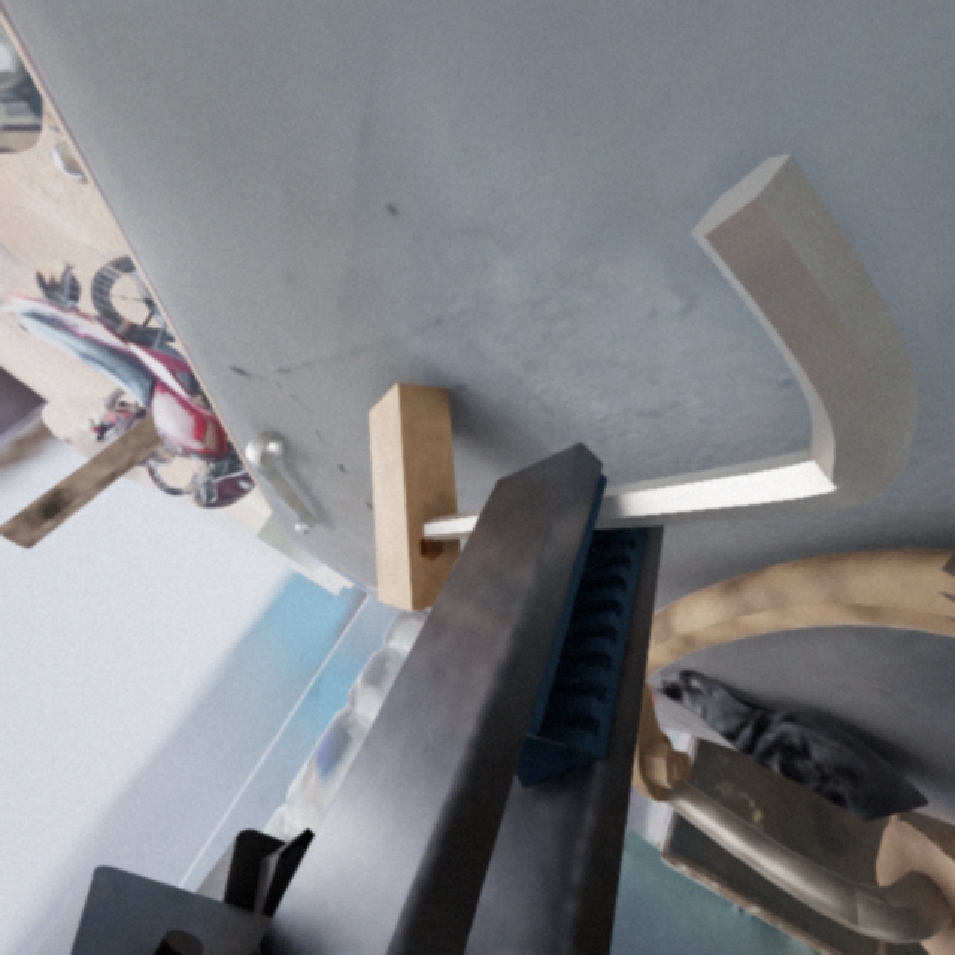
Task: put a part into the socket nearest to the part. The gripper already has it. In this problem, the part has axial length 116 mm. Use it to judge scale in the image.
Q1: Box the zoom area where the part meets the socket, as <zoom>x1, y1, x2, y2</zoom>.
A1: <zoom>380, 450, 530, 600</zoom>
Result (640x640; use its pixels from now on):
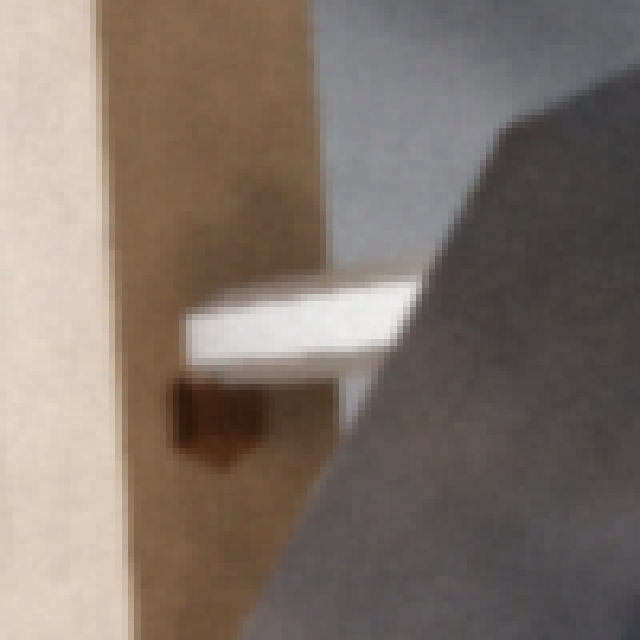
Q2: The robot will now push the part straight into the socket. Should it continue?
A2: No. Move the part 0.0056 m down in the image and 0.0008 m away from the camera. Then slide it straight in.
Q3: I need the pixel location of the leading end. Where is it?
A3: (224, 338)
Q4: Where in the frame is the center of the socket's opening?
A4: (219, 411)
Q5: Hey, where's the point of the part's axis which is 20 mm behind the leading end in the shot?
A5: (348, 319)
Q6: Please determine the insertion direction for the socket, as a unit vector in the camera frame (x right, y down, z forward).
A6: [-0.51, 0.15, 0.85]
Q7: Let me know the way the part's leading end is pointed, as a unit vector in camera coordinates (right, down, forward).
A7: [-0.50, 0.17, 0.85]
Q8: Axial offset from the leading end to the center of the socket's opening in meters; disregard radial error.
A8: 0.0033 m
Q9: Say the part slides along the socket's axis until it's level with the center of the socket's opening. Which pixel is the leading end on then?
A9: (206, 340)
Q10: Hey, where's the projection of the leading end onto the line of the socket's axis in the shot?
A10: (237, 411)
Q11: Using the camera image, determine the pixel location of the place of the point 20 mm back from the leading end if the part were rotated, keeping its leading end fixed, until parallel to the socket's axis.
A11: (349, 324)
